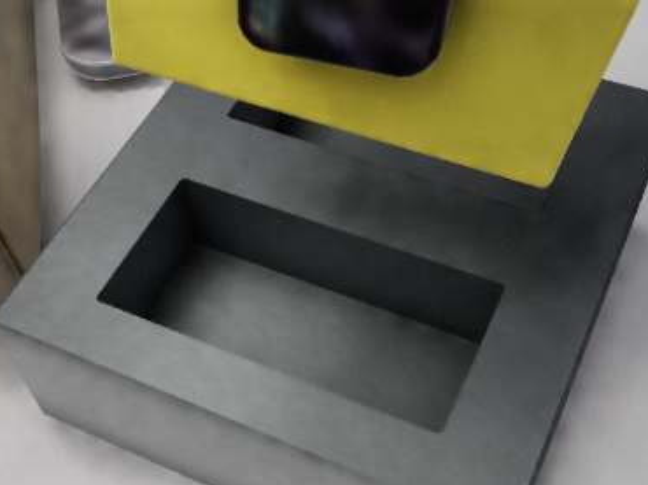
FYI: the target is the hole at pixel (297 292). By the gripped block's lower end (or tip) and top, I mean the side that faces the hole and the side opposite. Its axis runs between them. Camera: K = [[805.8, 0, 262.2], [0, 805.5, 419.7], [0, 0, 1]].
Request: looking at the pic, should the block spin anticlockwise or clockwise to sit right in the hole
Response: clockwise
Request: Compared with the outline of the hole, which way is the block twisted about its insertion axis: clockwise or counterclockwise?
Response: It's twisted counterclockwise.
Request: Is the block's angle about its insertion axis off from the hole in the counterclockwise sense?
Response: Yes.
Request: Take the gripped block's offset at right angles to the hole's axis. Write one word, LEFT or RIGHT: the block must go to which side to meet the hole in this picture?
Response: LEFT
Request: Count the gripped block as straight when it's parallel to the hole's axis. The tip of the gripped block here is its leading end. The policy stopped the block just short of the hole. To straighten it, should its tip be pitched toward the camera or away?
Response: Its tip should be pitched away from the camera.
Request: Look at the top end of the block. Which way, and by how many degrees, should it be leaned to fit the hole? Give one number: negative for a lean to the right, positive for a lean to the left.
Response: +7°
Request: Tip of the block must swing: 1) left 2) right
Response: 2
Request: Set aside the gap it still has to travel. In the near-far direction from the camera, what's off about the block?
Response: It's too far from the camera.
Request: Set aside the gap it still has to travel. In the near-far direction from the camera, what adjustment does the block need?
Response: Move it nearer the camera.
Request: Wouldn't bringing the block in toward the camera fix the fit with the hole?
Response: Yes
